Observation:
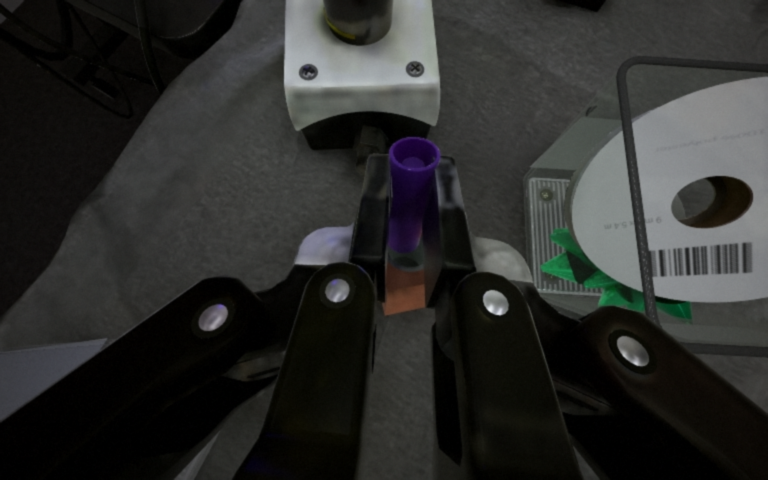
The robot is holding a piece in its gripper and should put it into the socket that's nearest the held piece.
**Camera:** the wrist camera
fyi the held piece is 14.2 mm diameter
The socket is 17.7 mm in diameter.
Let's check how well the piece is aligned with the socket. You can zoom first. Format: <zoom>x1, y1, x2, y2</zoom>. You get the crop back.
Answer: <zoom>300, 130, 510, 340</zoom>
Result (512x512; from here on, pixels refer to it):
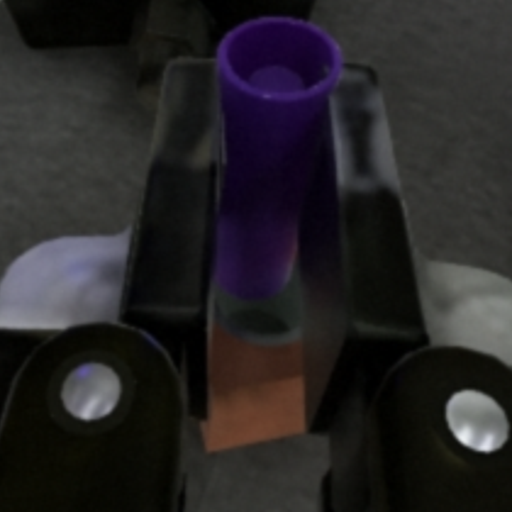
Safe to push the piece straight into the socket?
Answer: No. Swing the piece's rear end 9° away from the camera, pivoting on its leading end. Move the piece 3 mm right and 2 mm toward the camera. Then push it straight in.
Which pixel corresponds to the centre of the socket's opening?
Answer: x=264, y=293
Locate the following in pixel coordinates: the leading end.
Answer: x=250, y=265
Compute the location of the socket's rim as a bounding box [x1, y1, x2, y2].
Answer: [215, 256, 313, 334]
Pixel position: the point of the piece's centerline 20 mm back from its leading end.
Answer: x=260, y=195
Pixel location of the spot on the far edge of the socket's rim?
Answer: x=270, y=257
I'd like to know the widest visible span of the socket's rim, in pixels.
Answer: 99 px
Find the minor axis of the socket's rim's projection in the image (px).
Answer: 77 px
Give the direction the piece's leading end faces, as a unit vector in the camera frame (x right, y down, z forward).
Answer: [0.00, 0.51, 0.86]
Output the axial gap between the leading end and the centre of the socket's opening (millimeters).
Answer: 4 mm
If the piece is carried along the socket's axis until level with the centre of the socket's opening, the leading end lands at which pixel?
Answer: x=248, y=280
